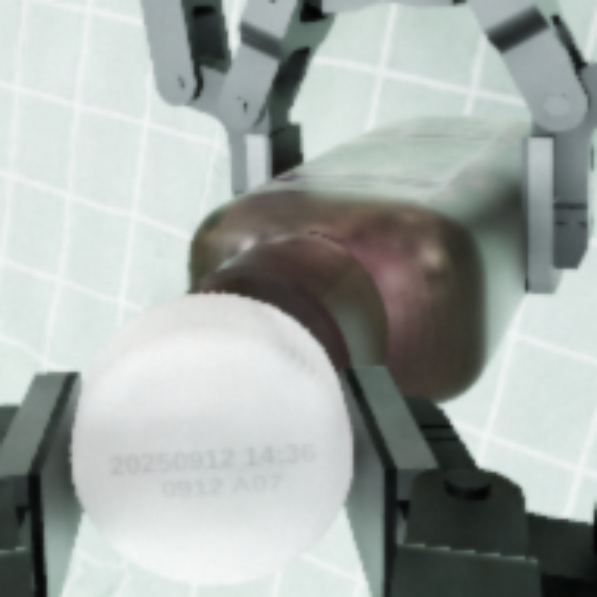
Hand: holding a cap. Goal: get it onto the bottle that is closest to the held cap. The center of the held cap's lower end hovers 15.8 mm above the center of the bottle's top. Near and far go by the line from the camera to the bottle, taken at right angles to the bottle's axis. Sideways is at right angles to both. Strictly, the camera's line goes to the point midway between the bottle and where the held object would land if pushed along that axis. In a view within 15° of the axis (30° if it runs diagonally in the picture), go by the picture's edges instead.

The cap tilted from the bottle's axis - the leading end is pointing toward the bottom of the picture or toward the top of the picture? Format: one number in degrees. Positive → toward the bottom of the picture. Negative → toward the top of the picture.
-21.3
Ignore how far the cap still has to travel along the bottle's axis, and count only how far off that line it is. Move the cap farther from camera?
No
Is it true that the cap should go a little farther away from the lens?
No
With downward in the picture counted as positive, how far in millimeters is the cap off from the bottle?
+1.4 mm
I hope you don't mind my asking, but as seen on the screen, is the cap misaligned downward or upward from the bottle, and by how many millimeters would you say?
Downward, 1.4 mm
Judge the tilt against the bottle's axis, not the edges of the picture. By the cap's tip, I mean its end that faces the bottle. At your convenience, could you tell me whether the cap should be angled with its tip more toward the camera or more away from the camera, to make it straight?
Toward
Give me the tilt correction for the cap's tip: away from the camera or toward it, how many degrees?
Toward the camera, 17.3°
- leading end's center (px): (210, 414)
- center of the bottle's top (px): (255, 363)
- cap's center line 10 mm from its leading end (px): (211, 448)
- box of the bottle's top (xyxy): [168, 265, 352, 457]
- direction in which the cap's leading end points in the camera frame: [0.02, -0.26, 0.97]
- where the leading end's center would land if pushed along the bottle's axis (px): (251, 377)
